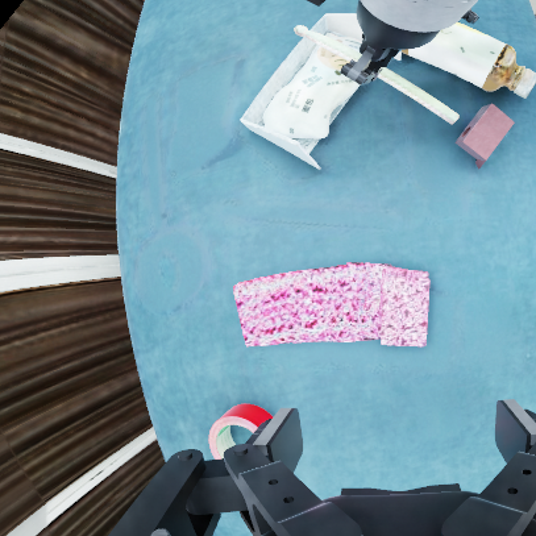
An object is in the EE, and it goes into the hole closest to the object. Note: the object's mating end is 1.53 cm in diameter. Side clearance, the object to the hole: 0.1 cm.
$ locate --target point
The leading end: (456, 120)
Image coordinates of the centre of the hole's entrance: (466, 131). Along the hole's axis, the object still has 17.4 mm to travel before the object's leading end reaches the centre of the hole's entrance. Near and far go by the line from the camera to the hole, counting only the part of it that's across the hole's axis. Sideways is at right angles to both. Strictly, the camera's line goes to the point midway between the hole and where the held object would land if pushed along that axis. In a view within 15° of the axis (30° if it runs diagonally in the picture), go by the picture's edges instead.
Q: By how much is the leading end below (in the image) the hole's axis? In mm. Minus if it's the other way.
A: -4
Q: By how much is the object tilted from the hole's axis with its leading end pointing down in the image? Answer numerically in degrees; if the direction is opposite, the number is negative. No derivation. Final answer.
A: -1
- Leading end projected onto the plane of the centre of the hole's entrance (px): (467, 128)
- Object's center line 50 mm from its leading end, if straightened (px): (422, 96)
